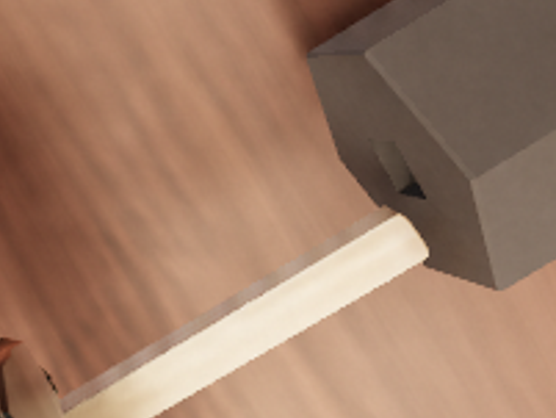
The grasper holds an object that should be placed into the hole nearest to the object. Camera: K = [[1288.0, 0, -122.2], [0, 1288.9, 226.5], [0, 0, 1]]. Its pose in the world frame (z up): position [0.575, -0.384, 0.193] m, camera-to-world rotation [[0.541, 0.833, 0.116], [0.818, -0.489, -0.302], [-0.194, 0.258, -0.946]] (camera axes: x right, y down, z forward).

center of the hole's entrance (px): (396, 168)
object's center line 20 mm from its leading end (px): (259, 318)
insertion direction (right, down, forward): [0.85, -0.53, -0.04]
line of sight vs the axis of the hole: 72 deg
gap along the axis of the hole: 2.8 mm
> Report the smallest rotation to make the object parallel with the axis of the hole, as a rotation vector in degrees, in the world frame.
[-6, 0, -2]
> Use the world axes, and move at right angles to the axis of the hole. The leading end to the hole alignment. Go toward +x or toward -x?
-x
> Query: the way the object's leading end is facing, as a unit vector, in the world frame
[-0.01, 0.99, -0.16]
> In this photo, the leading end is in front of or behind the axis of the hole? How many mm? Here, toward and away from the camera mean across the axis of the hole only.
0.3 mm in front
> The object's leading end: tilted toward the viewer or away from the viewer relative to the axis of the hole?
toward
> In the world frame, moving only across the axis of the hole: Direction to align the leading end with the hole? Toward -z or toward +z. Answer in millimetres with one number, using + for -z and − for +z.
2.3
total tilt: 6 deg
